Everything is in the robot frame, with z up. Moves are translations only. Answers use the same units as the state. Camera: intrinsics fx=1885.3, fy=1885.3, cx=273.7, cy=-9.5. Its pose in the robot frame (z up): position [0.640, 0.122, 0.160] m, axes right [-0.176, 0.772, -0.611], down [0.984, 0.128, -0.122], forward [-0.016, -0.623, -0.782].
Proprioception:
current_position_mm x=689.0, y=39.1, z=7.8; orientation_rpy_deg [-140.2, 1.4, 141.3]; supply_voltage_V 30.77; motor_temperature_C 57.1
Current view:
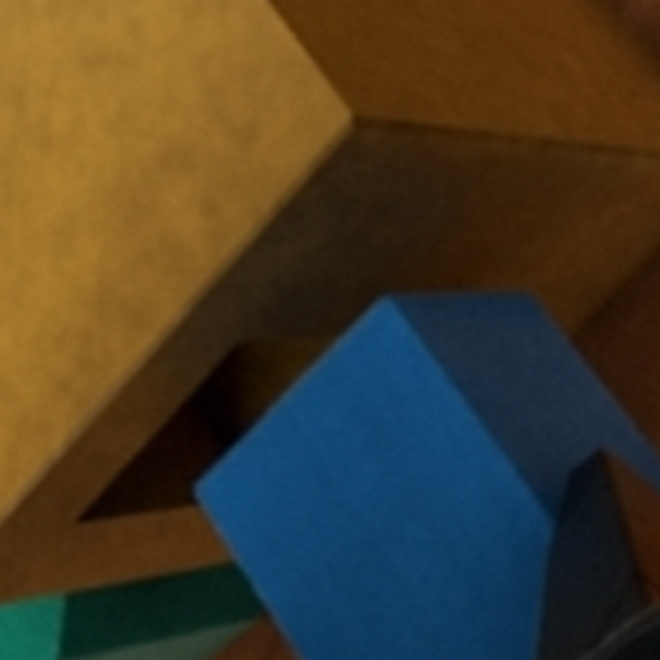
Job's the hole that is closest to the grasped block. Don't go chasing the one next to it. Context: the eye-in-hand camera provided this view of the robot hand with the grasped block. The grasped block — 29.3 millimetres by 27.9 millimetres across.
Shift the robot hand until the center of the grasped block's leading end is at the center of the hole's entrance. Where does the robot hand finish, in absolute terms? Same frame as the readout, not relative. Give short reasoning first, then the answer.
Now at x=689.0, y=39.1, z=7.8
Move by x=9.4, y=-17.7, z=-6.1
x: 689.0 + 9.4 = 698.4
y: 39.1 - 17.7 = 21.4
z: 7.8 - 6.1 = 1.7
Answer: x=698.4, y=21.4, z=1.7
